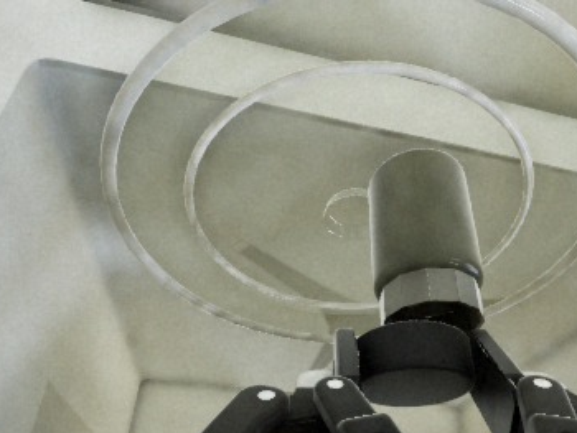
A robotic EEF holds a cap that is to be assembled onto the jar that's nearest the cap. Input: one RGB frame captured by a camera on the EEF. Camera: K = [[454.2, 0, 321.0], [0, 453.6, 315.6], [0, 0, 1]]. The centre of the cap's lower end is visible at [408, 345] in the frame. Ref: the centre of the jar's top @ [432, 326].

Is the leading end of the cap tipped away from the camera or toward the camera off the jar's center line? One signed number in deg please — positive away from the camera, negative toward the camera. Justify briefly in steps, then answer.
Leading end at [408, 345]
10 mm back along its center line: [411, 371]
If it were straight, that would be at [411, 371]
The difference has a component of 0.1 px away from the camera
At about 1.07 px/mm, that's 0.1 / 1.07 = 0.1 mm
Its rear end leans asin(0.1 / 10) = 1° that way, so its leading end points toward the camera
=> -1
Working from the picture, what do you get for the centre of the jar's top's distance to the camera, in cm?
17.2 cm
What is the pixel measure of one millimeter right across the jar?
2.8
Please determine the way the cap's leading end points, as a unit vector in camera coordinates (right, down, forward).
[0.01, -0.88, 0.48]
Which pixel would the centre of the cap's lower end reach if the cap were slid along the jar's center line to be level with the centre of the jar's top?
[407, 330]
